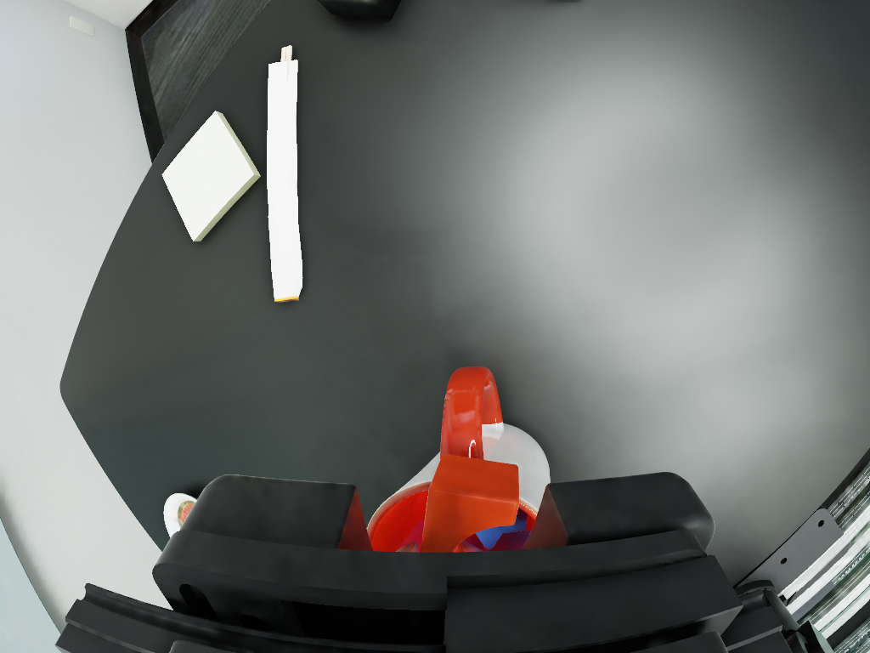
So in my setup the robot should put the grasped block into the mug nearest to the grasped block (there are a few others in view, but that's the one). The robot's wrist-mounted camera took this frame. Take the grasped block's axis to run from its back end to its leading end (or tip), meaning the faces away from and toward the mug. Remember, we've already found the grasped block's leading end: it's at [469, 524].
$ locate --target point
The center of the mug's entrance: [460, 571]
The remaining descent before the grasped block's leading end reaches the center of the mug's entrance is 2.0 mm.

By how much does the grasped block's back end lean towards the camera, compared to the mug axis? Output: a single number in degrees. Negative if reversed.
0
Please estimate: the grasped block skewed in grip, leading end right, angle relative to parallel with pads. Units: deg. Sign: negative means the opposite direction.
10
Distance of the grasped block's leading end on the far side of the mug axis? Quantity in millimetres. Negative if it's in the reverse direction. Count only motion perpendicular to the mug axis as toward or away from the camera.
-27
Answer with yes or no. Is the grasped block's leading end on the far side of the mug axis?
No
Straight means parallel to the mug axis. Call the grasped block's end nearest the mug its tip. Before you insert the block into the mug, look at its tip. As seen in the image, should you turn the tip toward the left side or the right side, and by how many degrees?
The right side, 5 degrees
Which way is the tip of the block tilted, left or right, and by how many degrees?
Left, 5 degrees
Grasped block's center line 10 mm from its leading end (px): [466, 537]
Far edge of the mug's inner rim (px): [436, 632]
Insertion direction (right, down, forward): [0.25, -0.08, 0.96]
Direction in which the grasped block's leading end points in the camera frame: [0.17, -0.11, 0.98]
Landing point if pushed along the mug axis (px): [470, 521]
